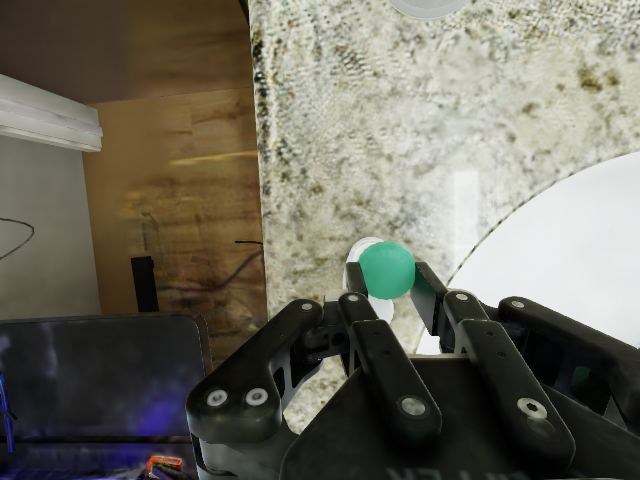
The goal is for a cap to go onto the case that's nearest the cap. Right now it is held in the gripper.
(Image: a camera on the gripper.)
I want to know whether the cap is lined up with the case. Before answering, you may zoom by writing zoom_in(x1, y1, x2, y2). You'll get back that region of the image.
zoom_in(330, 220, 450, 340)
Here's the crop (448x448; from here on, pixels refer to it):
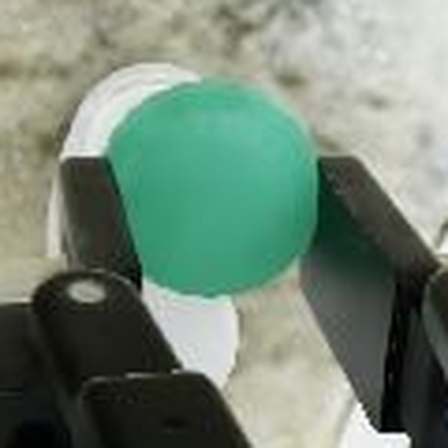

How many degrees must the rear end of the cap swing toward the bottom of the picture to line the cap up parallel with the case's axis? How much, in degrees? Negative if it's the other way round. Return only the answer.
-12

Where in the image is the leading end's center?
[205, 180]

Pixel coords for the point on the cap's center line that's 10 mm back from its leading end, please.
[214, 209]

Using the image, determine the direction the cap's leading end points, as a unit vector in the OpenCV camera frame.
[0.07, -0.31, 0.95]

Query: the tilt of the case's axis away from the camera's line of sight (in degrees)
10°

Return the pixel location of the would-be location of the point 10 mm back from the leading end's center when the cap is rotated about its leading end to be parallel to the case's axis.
[211, 195]

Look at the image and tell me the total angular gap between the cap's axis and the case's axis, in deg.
13°
